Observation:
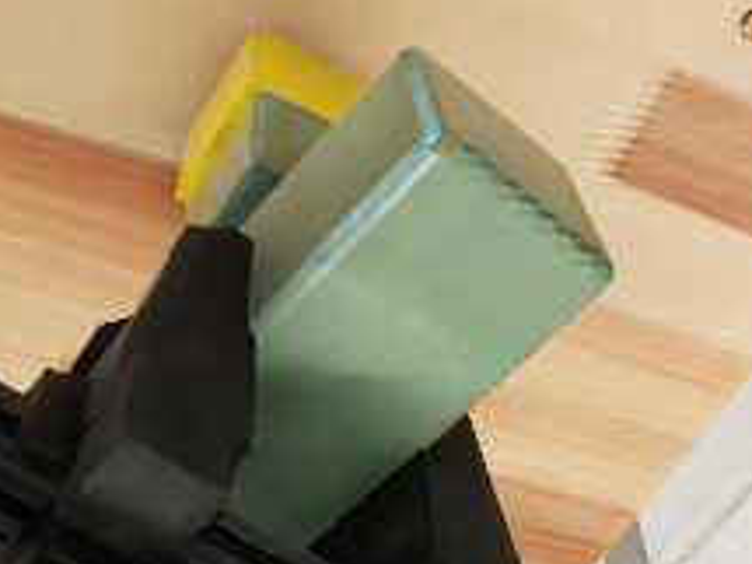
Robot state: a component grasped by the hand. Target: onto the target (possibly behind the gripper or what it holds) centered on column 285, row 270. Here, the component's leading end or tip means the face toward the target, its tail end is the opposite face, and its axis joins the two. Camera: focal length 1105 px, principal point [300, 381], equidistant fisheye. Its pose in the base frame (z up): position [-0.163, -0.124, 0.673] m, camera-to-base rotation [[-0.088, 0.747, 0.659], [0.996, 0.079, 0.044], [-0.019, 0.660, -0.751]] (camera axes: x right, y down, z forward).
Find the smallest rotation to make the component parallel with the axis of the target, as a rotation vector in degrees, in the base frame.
[3, 4, 0]

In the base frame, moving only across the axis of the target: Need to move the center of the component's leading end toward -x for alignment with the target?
no

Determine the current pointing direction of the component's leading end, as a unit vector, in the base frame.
[0.07, -0.06, -1.00]

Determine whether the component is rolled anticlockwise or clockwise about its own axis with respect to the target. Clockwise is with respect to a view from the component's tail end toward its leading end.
clockwise

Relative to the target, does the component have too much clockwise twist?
Yes.

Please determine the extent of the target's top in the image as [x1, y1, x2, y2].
[166, 164, 410, 365]

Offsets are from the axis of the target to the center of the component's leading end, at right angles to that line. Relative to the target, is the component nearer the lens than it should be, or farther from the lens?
Nearer

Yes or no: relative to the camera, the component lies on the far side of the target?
No

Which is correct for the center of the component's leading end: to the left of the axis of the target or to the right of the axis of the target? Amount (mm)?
right, 0.4 mm

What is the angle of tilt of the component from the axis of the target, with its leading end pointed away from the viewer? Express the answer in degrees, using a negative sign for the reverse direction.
3.7

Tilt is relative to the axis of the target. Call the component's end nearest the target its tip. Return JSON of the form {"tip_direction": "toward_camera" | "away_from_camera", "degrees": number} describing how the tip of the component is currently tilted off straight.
{"tip_direction": "away_from_camera", "degrees": 3.7}

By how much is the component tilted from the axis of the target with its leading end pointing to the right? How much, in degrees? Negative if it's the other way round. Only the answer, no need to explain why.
-3.3

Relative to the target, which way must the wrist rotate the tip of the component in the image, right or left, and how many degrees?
Right, 3.3 degrees

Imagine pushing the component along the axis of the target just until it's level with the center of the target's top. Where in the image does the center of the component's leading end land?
[289, 248]

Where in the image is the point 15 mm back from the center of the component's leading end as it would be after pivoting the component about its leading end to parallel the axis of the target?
[282, 386]

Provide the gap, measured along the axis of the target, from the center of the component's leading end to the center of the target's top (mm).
17.9 mm

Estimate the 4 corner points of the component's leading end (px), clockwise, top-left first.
[410, 35], [568, 168], [193, 530], [44, 449]

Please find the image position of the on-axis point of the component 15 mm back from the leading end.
[289, 381]

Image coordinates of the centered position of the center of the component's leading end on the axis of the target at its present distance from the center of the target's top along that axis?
[281, 341]

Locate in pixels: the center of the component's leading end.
[285, 318]
